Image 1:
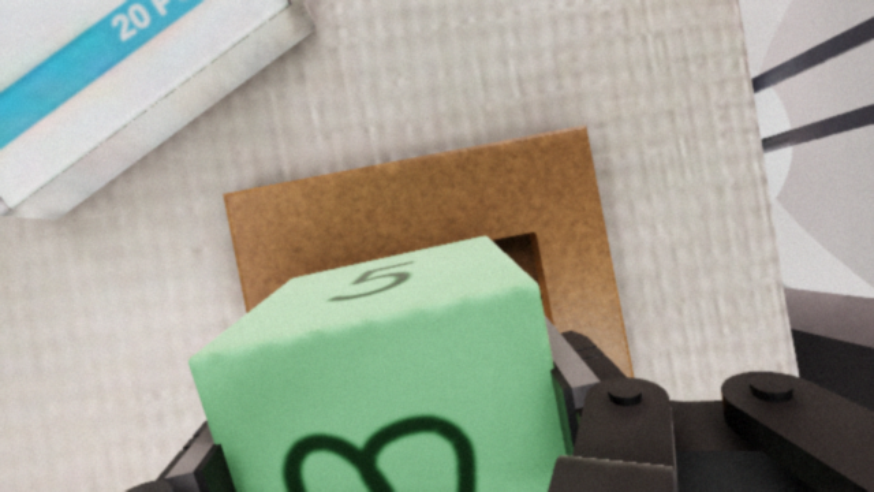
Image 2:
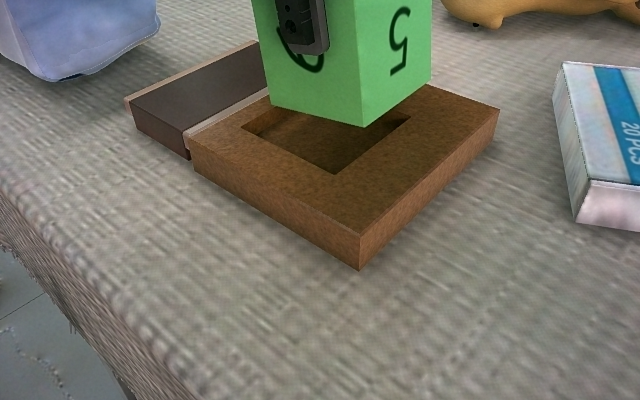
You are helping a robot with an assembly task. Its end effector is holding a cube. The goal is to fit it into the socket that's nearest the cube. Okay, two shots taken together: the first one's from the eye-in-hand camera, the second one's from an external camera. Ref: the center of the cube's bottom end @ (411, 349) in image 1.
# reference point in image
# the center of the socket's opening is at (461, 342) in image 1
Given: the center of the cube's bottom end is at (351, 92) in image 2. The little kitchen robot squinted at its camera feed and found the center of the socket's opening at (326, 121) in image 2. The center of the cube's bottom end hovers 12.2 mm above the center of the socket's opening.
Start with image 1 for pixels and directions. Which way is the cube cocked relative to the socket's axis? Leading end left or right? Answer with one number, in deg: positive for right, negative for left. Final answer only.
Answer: -1

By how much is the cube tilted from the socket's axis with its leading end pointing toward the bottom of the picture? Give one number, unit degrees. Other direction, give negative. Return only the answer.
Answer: -9

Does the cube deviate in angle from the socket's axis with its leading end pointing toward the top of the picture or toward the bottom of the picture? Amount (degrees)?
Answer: Up, 9°

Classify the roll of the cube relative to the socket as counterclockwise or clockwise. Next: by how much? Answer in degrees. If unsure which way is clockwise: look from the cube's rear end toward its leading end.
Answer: Counterclockwise, 2°

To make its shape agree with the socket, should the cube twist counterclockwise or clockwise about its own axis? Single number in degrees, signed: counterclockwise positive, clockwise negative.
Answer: -2
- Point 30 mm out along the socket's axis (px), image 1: (468, 364)
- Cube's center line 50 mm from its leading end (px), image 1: (405, 433)
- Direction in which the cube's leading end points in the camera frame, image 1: [-0.03, -0.16, 0.99]
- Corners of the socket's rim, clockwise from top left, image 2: (239, 127), (320, 80), (411, 116), (334, 175)
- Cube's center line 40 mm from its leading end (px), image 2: (344, 21)
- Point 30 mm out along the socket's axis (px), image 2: (325, 73)
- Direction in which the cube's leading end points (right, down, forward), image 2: [0.12, 0.81, 0.57]
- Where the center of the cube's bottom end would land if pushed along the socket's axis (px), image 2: (350, 111)
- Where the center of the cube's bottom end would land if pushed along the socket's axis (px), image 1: (412, 341)

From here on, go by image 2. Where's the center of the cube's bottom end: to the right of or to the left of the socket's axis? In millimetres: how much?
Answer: Right, 14 mm

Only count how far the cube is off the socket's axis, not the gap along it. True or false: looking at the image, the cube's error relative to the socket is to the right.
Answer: True

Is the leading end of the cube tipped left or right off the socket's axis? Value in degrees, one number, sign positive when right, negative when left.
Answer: 6

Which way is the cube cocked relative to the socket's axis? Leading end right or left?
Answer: Right

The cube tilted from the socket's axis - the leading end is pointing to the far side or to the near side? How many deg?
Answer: Near side, 6°
